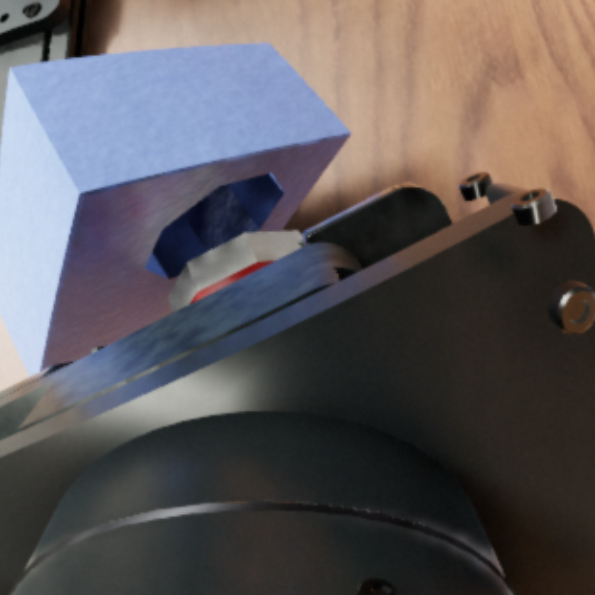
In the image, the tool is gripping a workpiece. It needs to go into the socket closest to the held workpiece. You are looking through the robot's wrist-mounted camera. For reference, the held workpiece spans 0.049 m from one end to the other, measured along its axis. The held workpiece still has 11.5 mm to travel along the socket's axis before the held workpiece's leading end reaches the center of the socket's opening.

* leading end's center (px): (241, 274)
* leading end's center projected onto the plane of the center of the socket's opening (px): (220, 242)
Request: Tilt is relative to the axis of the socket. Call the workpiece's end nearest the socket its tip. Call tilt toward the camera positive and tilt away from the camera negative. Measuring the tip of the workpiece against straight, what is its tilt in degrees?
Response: -10°
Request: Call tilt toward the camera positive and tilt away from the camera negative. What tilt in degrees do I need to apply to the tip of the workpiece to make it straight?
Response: +10°
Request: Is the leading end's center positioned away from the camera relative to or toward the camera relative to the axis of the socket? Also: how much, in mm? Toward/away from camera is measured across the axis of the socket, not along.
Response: away, 9.6 mm
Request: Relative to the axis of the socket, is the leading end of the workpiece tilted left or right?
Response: right
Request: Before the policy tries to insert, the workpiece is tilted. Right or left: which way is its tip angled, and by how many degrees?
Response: Right, 11 degrees
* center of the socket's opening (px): (216, 229)
